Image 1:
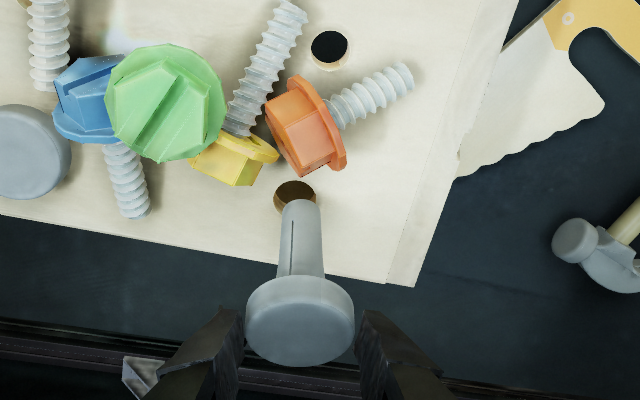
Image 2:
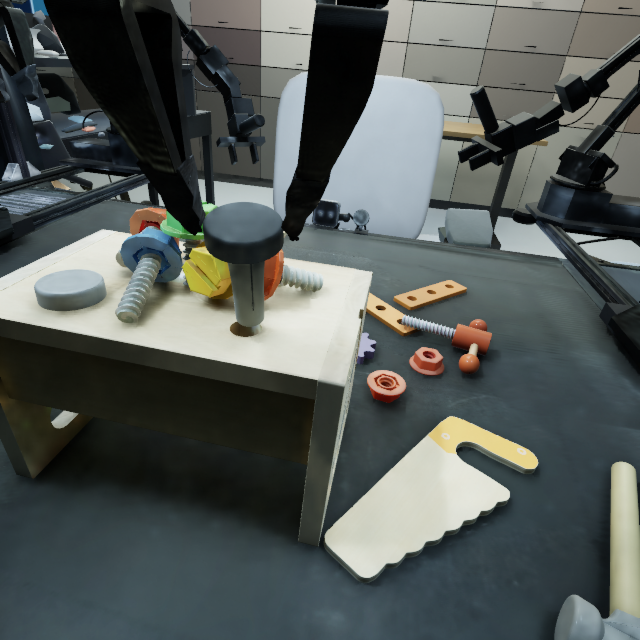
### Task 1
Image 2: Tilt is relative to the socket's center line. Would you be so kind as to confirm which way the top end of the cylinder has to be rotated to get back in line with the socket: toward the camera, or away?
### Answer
Away

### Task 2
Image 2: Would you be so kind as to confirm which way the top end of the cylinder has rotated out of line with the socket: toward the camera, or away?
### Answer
Toward

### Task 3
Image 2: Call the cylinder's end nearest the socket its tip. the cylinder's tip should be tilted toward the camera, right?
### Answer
yes

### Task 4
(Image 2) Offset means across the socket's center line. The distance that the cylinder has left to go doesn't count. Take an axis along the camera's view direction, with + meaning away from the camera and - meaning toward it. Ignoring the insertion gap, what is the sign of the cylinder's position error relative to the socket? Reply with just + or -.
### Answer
-

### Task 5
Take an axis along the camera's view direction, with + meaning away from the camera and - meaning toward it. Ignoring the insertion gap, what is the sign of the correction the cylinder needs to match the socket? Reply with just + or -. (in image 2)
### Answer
+

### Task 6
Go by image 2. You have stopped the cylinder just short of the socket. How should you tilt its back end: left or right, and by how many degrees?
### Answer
Right, 3°

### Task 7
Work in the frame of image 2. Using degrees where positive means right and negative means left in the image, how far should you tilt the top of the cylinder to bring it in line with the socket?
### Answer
3°

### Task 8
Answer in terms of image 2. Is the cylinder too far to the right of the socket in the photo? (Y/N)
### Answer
Y

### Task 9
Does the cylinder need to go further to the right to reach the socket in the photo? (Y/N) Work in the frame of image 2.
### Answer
N

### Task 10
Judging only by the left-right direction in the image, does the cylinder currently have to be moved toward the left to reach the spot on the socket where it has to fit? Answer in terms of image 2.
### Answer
Yes
